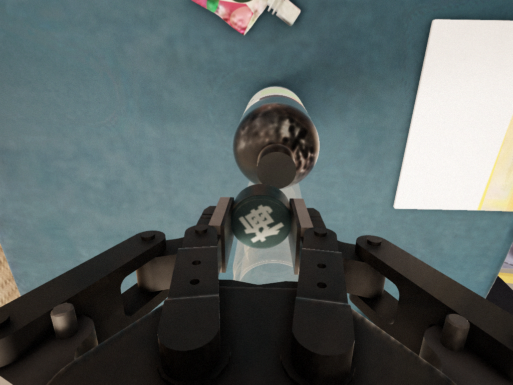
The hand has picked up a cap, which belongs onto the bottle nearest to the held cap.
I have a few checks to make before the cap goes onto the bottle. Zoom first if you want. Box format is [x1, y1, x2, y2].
[200, 110, 330, 240]
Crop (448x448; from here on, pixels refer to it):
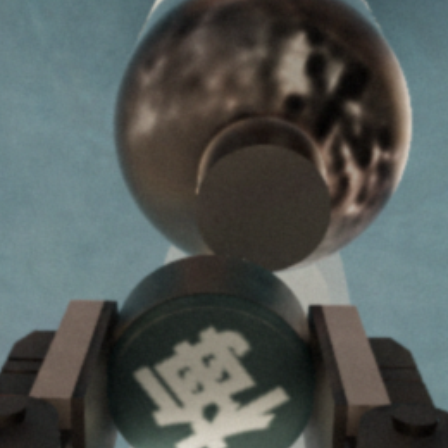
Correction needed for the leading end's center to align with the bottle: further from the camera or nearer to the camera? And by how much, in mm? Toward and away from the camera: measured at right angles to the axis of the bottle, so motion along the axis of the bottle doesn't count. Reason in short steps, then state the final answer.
Leading end at (212, 343), bottle at (263, 210)
Gap along the axis ≈ 33.0 mm
Pushed straight on, it lands at (217, 258)
Its miss has a component of 48.4 px further from the camera
Scale that way ≈ 5.22 px/mm
Offset = 48.4 / 5.22 = 9.3 mm
Answer: 9.3 mm nearer
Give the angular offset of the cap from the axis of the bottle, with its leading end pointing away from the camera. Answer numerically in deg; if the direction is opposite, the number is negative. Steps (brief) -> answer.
Leading end at (212, 343)
10 mm back along its center line: (210, 376)
If it were straight, that would be at (209, 376)
The difference has a component of 0.3 px further from the camera
At about 6.1 px/mm, that's 0.3 / 6.1 = 0.0 mm
Its rear end leans asin(0.0 / 10) = 0° that way
Answer: 0
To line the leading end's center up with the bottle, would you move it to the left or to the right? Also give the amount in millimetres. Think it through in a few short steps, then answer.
Leading end at (212, 343), bottle at (263, 210)
Gap along the axis ≈ 33.0 mm
Pushed straight on, it lands at (217, 258)
Its miss has a component of 44.4 px to the left
Scale that way ≈ 5.62 px/mm
Offset = 44.4 / 5.62 = 7.9 mm
Answer: 7.9 mm right
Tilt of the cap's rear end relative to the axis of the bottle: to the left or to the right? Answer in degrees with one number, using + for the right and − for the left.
1
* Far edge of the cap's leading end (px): (211, 426)
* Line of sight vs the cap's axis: 28°
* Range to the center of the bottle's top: 18.7 cm
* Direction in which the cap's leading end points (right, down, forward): [0.03, -0.42, 0.91]
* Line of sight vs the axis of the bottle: 21°
